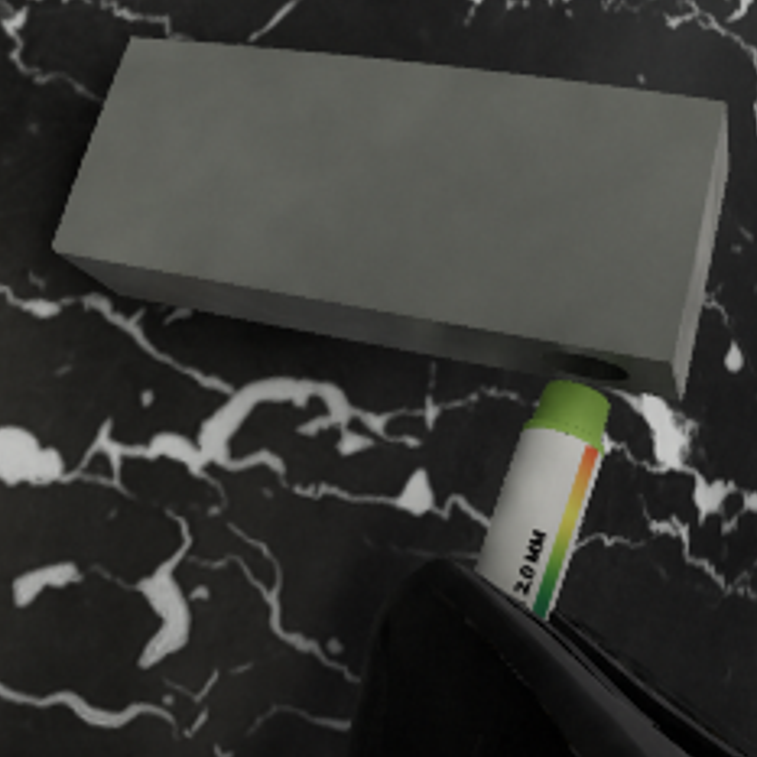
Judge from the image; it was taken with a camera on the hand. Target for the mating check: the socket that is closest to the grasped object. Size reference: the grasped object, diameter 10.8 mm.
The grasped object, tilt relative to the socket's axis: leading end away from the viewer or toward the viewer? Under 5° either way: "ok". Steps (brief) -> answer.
If it were straight, the grasped object would be seen about 78° from end-on
It's seen about 68° from end-on
Its back end leans 78 - 68 = 10° toward the viewer, so its leading end points away from the viewer
Answer: Away
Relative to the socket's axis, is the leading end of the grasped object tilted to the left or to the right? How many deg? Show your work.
Leading end at (578, 395)
20 mm back along its center line: (531, 536)
If it were straight, that would be at (544, 544)
The difference has a component of 14.0 px to the left
At about 7.97 px/mm, that's 14.0 / 7.97 = 1.8 mm
Its back end leans asin(1.8 / 20) = 5° that way, so its leading end points to the right
Answer: Right, 5°
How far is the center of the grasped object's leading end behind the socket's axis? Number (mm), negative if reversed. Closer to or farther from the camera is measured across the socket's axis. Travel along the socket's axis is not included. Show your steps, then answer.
Leading end at (578, 395), socket at (584, 366)
Gap along the axis ≈ 3.2 mm
Pushed straight in, it lands at (583, 371)
Its miss has a component of 5.1 px away from the viewer
Scale that way ≈ 1.78 px/mm
Offset = 5.1 / 1.78 = 2.9 mm
Answer: 2.9
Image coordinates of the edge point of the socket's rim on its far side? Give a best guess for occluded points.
(582, 376)
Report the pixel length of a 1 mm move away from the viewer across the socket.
1.8
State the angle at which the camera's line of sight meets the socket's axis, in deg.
77°
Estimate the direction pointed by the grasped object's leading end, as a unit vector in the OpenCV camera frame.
[0.29, -0.86, 0.43]
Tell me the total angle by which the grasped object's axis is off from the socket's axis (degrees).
11°
